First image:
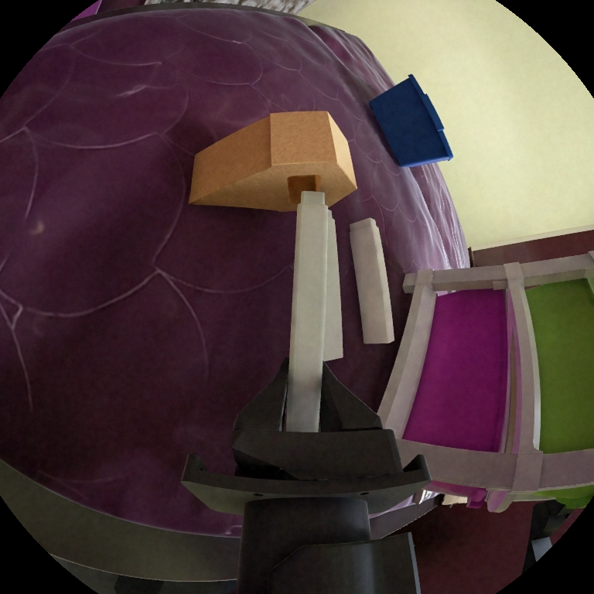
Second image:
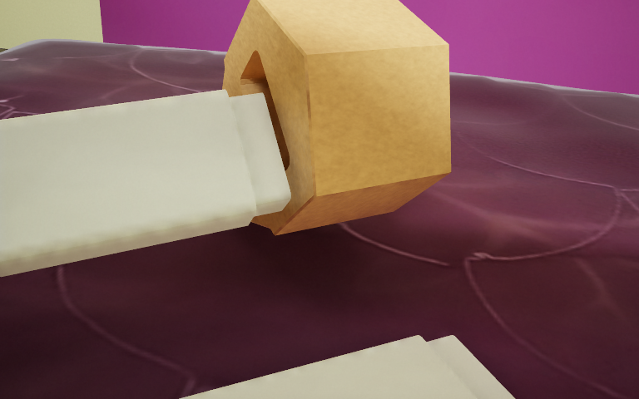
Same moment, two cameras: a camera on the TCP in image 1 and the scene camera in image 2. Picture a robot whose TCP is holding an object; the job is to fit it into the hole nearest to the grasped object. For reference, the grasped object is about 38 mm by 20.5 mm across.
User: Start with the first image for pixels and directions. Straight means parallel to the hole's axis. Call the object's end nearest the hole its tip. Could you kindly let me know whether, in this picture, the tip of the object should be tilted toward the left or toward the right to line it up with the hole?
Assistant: The tip should be tilted toward the left.
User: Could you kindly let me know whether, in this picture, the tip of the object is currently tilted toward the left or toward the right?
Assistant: The tip is tilted toward the right.
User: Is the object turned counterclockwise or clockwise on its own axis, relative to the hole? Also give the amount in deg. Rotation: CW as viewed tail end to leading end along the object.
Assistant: Clockwise, 1 degree
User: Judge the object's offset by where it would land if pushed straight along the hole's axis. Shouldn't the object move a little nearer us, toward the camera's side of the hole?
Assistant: Yes
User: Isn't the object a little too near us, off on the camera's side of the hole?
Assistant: No
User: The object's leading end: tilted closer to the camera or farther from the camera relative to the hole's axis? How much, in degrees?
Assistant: Farther, 1 degree
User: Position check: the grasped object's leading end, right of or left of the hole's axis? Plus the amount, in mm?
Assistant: Right, 4.9 mm
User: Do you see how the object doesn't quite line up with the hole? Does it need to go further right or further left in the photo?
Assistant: It needs to go further left.
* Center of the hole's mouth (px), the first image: (303, 190)
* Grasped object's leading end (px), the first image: (311, 202)
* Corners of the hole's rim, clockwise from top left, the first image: (286, 176), (321, 174), (317, 202), (288, 204)
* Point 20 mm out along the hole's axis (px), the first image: (305, 215)
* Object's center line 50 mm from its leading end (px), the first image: (309, 266)
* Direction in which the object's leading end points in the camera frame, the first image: [0.05, -0.99, 0.11]
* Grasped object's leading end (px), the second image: (271, 152)
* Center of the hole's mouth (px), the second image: (263, 119)
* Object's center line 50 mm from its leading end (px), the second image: (99, 182)
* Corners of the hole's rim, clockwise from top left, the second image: (256, 45), (291, 163), (269, 189), (238, 80)
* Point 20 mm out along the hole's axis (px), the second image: (202, 126)
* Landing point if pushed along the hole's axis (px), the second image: (280, 151)
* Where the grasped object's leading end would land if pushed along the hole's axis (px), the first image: (311, 199)
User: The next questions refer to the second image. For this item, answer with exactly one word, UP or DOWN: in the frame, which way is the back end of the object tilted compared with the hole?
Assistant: DOWN
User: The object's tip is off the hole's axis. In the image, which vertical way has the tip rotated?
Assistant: Up
